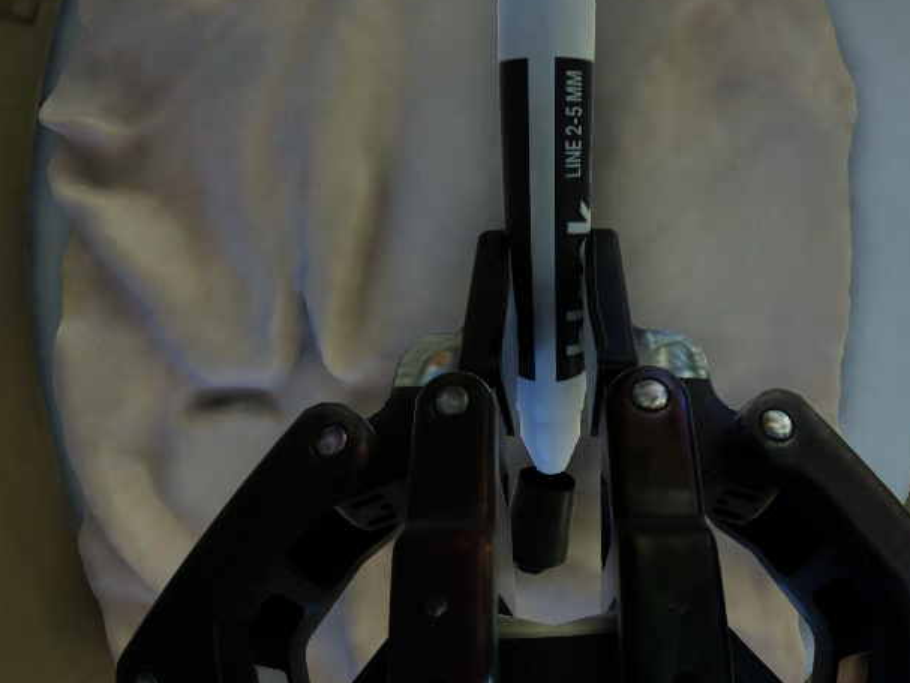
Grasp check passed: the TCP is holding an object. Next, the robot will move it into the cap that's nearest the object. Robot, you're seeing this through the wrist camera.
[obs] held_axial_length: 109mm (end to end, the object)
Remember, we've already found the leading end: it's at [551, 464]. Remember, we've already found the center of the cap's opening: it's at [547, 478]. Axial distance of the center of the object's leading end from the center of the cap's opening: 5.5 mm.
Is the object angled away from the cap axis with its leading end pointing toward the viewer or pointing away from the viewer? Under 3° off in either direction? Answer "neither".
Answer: away
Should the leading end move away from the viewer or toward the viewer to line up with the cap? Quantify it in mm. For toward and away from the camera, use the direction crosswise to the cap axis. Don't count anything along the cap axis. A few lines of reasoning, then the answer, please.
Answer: Leading end at [551, 464], cap at [547, 478]
Gap along the axis ≈ 5.5 mm
Pushed straight in, it lands at [547, 483]
Its miss has a component of 4.6 px toward the viewer
Scale that way ≈ 1.67 px/mm
Offset = 4.6 / 1.67 = 2.8 mm
=> away, 2.8 mm
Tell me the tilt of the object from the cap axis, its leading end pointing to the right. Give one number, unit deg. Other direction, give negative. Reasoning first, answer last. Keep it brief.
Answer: Leading end at [551, 464]
50 mm back along its center line: [547, 271]
If it were straight, that would be at [589, 266]
The difference has a component of 38.0 px to the left
At about 4.59 px/mm, that's 38.0 / 4.59 = 8.3 mm
Its tail end leans asin(8.3 / 50) = 10° that way, so its leading end points to the right
=> +10
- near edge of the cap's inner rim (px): [544, 491]
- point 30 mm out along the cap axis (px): [568, 369]
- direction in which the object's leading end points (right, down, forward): [-0.01, 0.87, 0.50]
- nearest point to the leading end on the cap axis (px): [551, 459]
